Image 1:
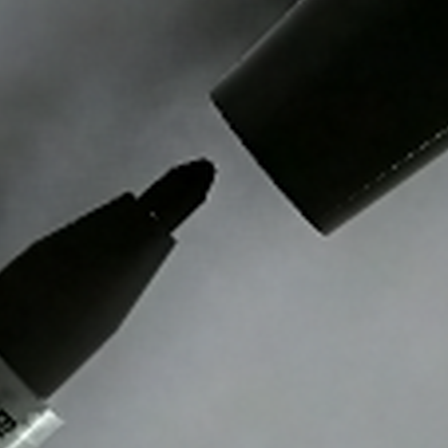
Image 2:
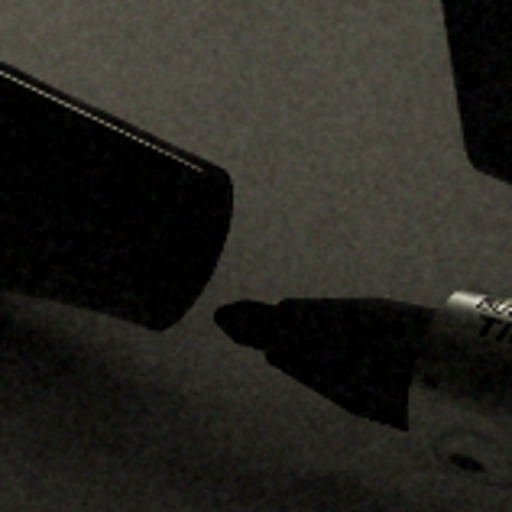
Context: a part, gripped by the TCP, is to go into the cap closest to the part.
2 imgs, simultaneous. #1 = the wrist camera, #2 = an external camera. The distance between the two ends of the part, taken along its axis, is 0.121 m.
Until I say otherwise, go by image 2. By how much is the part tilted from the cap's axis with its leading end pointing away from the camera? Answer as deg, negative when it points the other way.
9
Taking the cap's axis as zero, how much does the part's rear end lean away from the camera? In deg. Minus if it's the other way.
-9
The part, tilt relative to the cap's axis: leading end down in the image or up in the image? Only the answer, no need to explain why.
down
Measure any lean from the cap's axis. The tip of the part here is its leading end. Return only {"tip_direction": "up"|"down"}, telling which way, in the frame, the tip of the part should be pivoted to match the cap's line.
{"tip_direction": "up"}
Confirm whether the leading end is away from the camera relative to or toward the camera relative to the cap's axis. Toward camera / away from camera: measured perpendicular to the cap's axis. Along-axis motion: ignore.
away
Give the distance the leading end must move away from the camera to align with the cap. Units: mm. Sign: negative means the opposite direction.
-2.5
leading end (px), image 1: (212, 162)
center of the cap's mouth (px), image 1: (268, 163)
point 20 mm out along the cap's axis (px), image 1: (81, 311)
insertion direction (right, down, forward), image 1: [0.77, -0.62, -0.16]
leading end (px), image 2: (216, 314)
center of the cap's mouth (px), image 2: (187, 249)
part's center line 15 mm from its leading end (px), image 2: (363, 353)
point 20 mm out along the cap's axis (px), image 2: (387, 335)
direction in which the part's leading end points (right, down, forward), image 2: [-0.85, -0.18, 0.49]
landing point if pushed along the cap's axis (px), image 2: (178, 297)
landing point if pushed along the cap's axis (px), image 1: (249, 133)
